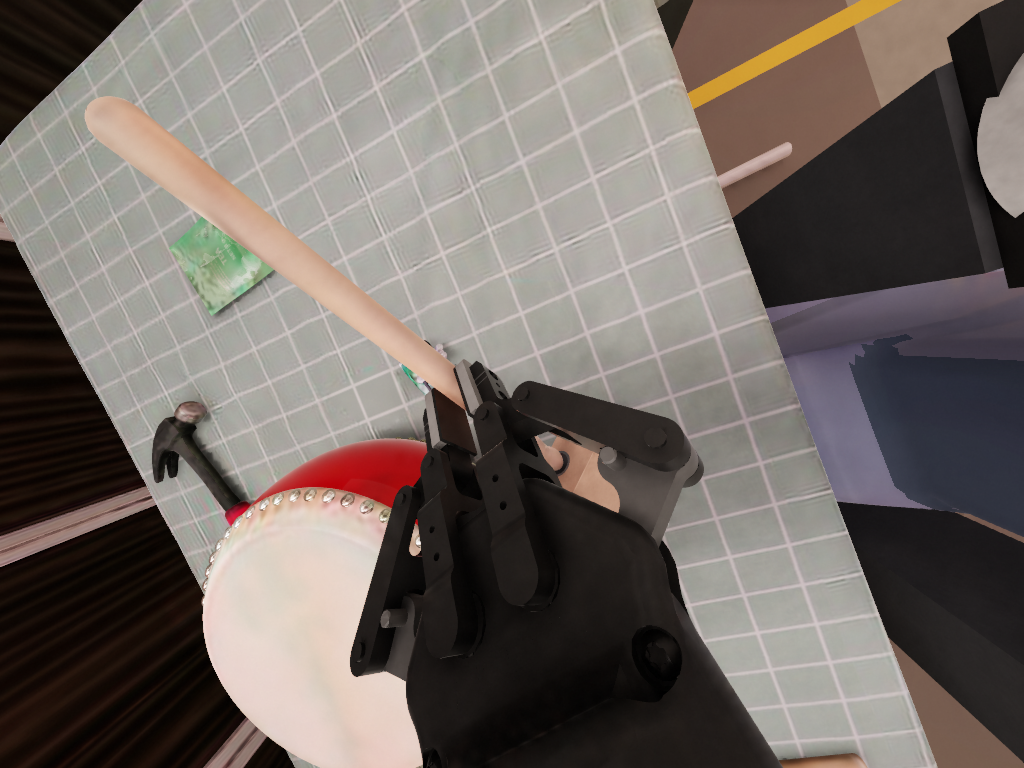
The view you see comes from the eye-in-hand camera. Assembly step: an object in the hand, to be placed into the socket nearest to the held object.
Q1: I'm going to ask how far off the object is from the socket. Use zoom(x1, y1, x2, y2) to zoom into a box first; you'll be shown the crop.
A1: zoom(510, 420, 610, 520)
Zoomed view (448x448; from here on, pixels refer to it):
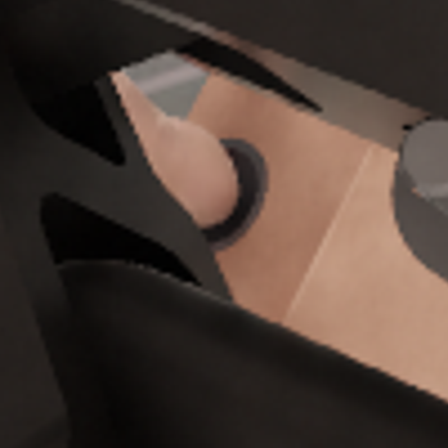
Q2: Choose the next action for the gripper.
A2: Move the object 0.40 cm further from the camera. Then slide it straight in.
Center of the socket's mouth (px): (215, 195)
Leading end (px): (222, 204)
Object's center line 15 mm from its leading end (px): (162, 158)
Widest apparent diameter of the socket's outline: 105 px
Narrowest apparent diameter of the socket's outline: 75 px
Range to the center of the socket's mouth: 21.7 cm
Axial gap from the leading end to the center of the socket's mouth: 0.16 cm
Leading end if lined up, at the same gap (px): (208, 191)
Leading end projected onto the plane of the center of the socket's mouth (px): (229, 209)
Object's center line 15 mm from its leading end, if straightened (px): (162, 159)
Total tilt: 1°
